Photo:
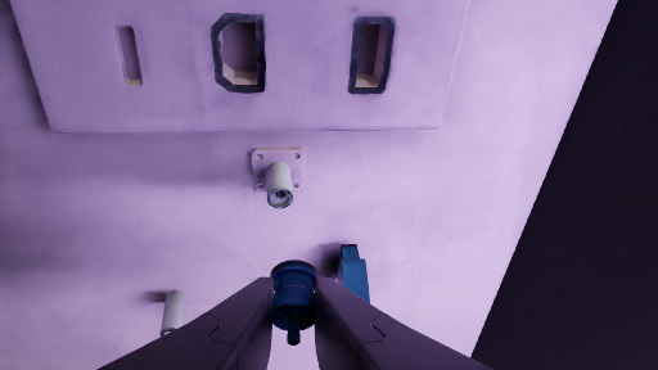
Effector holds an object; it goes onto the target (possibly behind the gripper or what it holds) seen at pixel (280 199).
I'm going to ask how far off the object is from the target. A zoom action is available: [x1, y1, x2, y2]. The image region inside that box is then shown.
[140, 110, 400, 370]
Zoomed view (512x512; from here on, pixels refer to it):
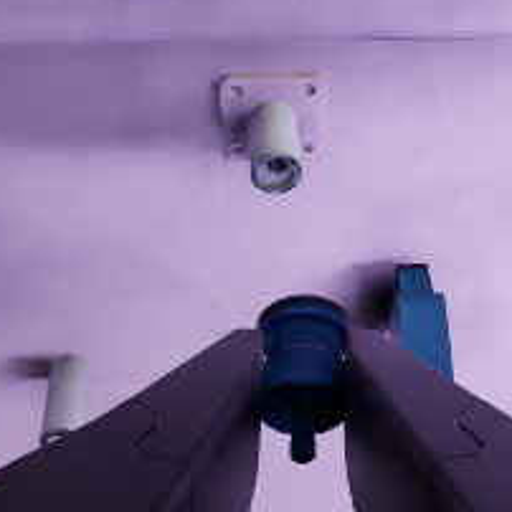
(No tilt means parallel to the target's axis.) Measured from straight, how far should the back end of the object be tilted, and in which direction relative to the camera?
3°, toward the camera
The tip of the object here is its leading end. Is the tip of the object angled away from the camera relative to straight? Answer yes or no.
no
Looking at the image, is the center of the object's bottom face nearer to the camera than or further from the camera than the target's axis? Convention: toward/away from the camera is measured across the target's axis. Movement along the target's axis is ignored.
Further
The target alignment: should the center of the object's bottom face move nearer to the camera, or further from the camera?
Nearer
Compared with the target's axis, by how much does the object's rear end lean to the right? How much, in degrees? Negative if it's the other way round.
-5
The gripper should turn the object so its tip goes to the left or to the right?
So the tip goes to the left.
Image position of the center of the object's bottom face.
[304, 323]
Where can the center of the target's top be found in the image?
[276, 175]
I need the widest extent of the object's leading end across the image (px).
95 px
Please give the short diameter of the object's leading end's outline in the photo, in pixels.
60 px
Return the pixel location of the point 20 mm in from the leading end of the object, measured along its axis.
[303, 445]
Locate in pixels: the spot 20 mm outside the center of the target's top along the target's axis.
[282, 262]
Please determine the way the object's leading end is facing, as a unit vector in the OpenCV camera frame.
[-0.04, -0.66, 0.75]
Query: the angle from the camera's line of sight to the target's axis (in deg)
40°
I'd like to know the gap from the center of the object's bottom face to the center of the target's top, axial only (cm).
2.6 cm
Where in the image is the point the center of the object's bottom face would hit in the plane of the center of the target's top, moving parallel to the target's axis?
[293, 204]
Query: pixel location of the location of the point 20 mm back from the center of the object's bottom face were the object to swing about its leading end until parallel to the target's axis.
[314, 440]
